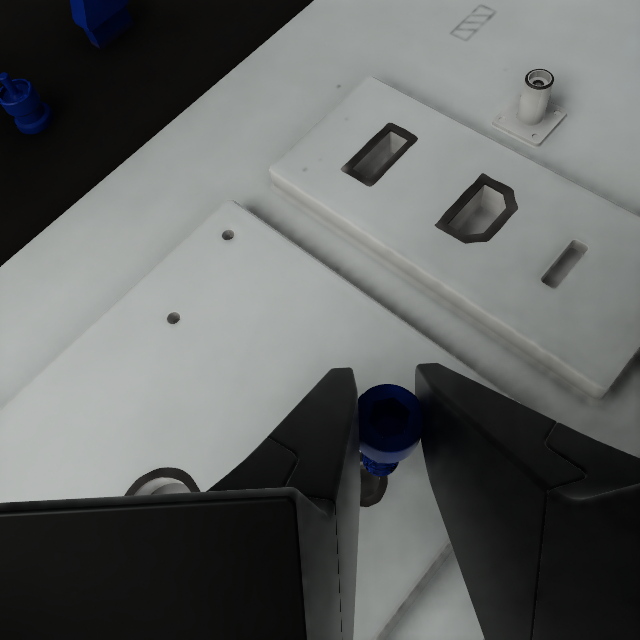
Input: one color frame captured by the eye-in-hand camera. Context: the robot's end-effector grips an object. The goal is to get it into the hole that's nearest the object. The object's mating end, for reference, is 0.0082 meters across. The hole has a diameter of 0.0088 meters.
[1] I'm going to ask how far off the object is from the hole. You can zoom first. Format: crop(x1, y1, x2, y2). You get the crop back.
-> crop(310, 380, 430, 500)
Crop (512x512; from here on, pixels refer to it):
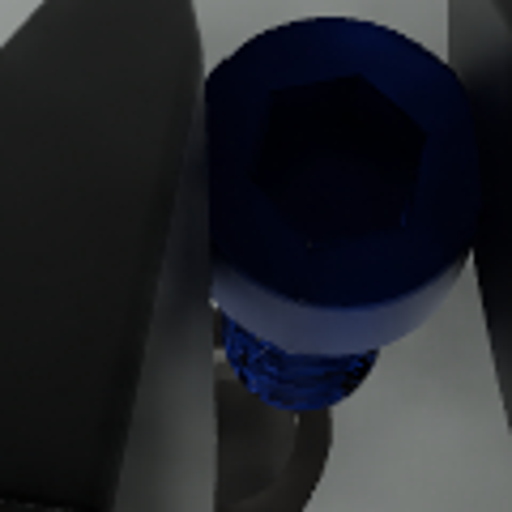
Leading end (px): (299, 330)
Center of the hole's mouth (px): (217, 423)
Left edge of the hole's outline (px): (138, 425)
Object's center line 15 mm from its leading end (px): (317, 247)
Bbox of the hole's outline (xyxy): [139, 345, 296, 504]
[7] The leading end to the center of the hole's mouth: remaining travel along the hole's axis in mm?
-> Can't tell exactly from nearly end-on: probably 11 to 27 mm. A look from the side would help.
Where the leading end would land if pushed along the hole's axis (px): (307, 386)
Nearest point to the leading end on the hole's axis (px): (201, 370)
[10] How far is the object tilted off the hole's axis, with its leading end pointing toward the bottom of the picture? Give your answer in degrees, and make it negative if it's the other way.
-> 1
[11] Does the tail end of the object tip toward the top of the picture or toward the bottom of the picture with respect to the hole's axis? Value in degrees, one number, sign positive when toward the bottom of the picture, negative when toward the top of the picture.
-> -1
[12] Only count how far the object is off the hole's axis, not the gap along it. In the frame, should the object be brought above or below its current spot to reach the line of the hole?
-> Below
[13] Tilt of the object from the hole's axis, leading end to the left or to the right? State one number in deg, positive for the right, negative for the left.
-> -5
